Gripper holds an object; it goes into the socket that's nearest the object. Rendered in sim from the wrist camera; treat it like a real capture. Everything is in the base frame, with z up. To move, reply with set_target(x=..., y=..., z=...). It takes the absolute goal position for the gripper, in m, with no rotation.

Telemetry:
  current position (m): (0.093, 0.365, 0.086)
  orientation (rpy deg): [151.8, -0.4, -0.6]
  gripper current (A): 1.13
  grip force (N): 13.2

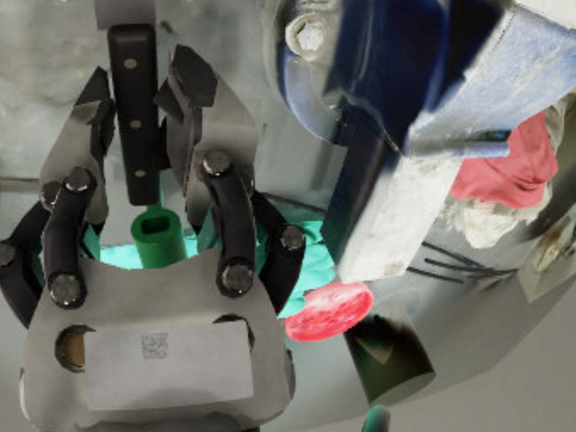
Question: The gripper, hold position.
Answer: set_target(x=0.093, y=0.365, z=0.086)
